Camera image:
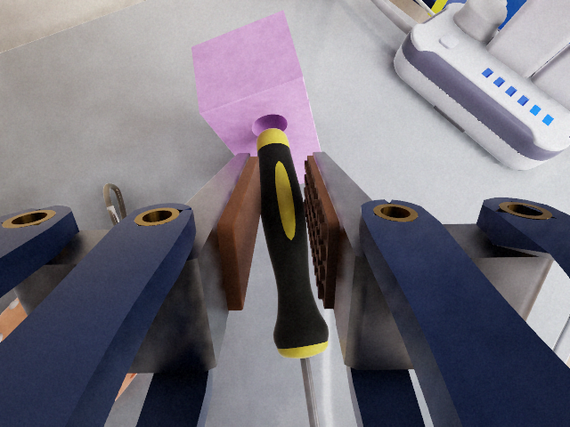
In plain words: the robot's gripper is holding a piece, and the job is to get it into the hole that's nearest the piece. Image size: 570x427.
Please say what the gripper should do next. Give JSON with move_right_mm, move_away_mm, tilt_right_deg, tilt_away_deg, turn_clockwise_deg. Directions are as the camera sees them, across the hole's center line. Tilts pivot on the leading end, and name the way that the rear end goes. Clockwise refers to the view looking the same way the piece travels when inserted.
{"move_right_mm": 0.2, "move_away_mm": 0.1, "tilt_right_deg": 3, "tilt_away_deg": 1, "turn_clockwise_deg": 0}
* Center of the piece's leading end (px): (271, 134)
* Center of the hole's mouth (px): (269, 126)
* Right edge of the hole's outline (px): (287, 122)
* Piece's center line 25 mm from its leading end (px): (278, 186)
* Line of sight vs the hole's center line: 53 degrees
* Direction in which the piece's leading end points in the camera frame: [-0.14, -0.93, 0.35]
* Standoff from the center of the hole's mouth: 4 mm
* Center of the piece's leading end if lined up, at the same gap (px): (271, 134)
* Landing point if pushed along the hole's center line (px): (269, 126)
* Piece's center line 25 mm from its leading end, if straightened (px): (282, 186)
